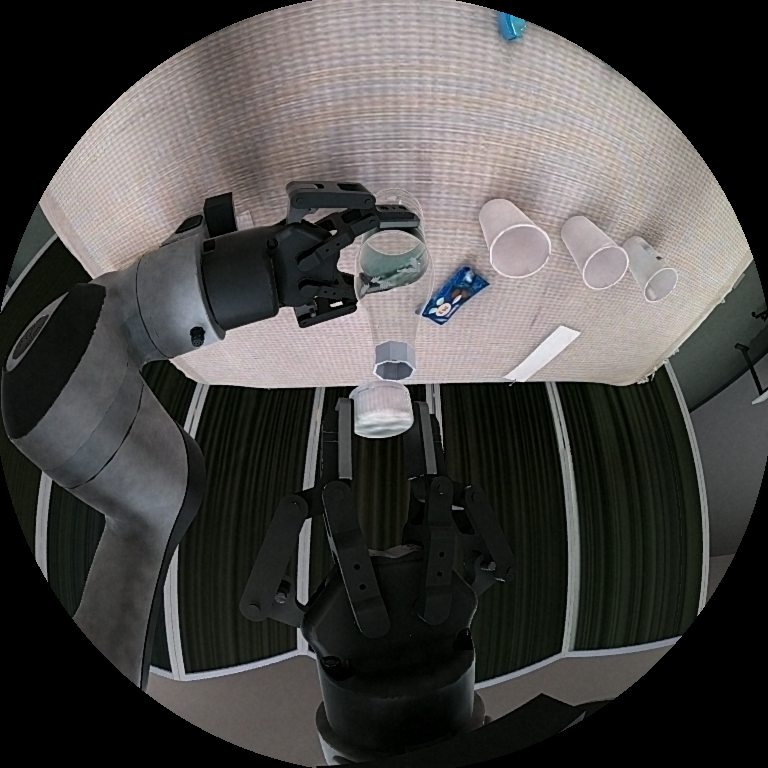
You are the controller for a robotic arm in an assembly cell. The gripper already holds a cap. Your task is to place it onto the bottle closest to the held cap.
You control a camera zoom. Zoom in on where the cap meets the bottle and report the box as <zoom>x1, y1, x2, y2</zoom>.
<zoom>300, 280, 460, 440</zoom>
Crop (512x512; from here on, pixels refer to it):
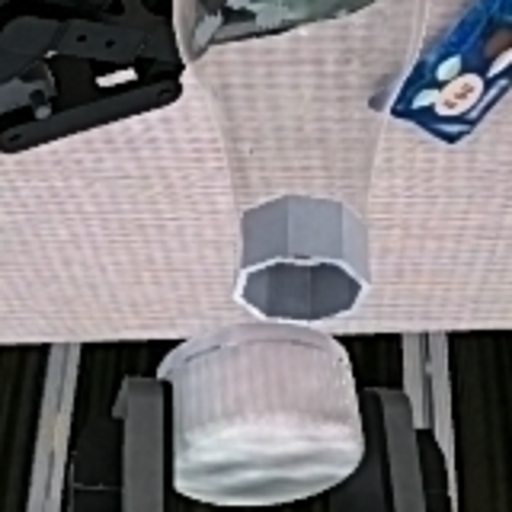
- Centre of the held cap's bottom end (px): (253, 375)
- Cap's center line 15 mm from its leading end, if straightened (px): (250, 462)
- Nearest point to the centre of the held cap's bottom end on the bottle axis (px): (299, 407)
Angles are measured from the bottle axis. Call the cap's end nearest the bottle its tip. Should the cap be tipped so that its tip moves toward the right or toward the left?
Its tip should move toward the right.
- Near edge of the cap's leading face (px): (250, 321)
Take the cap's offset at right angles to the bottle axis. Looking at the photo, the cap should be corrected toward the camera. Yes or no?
No
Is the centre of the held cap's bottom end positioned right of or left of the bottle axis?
Left
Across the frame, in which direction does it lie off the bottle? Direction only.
left
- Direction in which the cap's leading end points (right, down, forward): [-0.10, -0.83, 0.54]
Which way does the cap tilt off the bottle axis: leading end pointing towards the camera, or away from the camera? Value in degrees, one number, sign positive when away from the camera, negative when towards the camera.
+4.6
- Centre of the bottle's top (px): (300, 291)
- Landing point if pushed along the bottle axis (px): (257, 254)
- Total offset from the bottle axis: 14.8 mm
